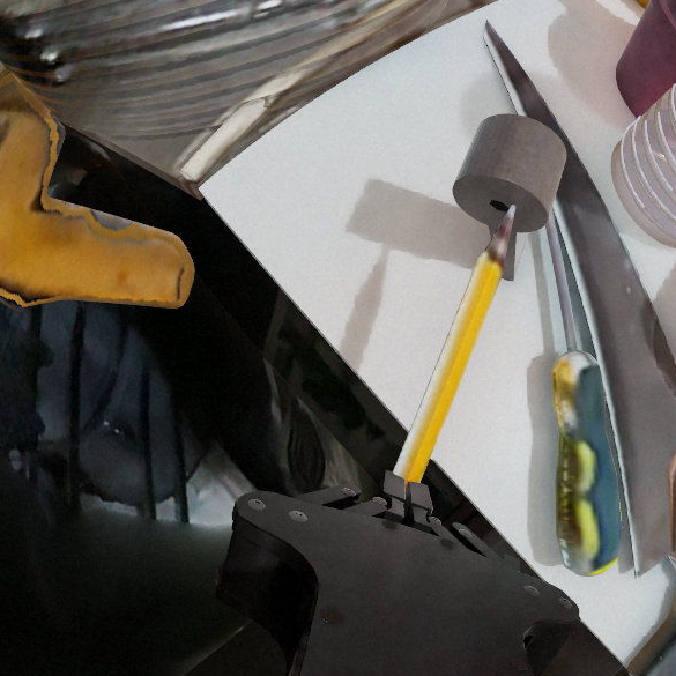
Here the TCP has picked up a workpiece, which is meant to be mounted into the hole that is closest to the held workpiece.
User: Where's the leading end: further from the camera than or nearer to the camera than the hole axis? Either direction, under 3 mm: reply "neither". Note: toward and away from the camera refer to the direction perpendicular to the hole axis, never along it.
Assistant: Nearer

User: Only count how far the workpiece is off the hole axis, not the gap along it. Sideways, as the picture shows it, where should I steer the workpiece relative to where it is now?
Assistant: Further left

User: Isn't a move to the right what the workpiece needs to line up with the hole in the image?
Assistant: No

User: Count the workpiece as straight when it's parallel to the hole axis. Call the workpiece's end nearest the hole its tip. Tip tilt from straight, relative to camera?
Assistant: 6° toward the camera.

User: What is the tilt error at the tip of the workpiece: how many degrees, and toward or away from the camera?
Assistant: 6° toward the camera

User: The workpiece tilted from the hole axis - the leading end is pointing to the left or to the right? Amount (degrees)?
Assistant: 2 deg right
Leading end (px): (513, 205)
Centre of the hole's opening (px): (499, 206)
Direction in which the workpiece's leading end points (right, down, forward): [0.37, -0.93, -0.03]
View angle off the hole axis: 60 deg
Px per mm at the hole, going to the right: 2.6
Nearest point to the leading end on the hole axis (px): (499, 207)
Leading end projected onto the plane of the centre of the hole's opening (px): (514, 203)
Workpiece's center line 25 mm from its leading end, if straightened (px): (494, 261)
